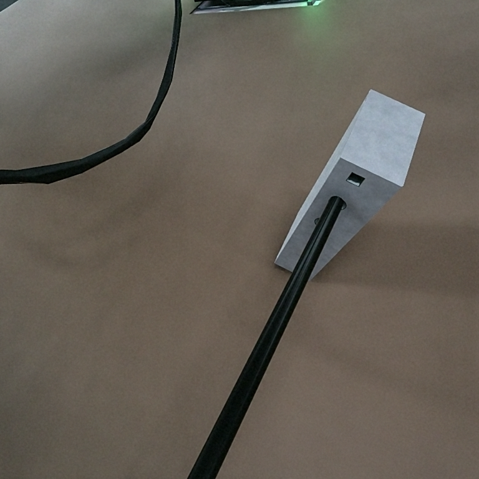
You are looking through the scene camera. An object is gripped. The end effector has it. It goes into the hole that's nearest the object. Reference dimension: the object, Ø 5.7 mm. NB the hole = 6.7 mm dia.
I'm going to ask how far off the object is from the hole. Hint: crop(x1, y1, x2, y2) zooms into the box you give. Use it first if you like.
crop(260, 160, 380, 280)
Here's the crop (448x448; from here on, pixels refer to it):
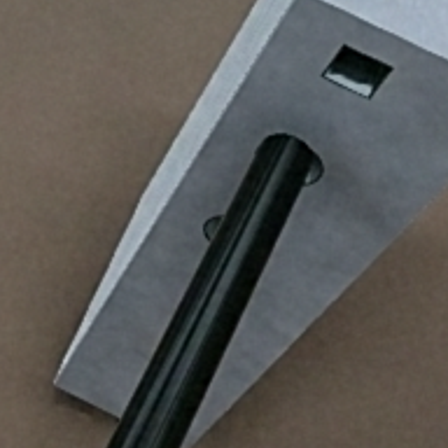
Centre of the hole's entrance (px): (288, 162)
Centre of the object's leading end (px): (286, 155)
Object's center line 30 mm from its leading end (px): (186, 359)
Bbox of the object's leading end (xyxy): [258, 133, 313, 176]
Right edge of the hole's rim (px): (319, 174)
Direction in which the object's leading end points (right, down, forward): [0.46, -0.68, 0.57]
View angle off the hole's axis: 51 degrees
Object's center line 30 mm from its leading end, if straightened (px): (188, 387)
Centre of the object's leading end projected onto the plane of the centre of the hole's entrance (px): (292, 141)
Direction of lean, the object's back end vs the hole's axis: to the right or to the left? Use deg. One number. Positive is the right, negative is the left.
-2
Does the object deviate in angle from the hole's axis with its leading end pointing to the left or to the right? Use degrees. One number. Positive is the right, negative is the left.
2
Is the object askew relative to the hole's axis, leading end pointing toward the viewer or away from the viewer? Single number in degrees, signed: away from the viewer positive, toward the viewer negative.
8
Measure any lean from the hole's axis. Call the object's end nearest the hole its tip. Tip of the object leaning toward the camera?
No
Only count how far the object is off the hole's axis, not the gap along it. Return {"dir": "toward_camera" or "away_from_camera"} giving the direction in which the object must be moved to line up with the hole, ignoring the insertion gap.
{"dir": "away_from_camera"}
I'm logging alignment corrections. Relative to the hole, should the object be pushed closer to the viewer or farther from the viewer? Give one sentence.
It should be pushed farther from the viewer.
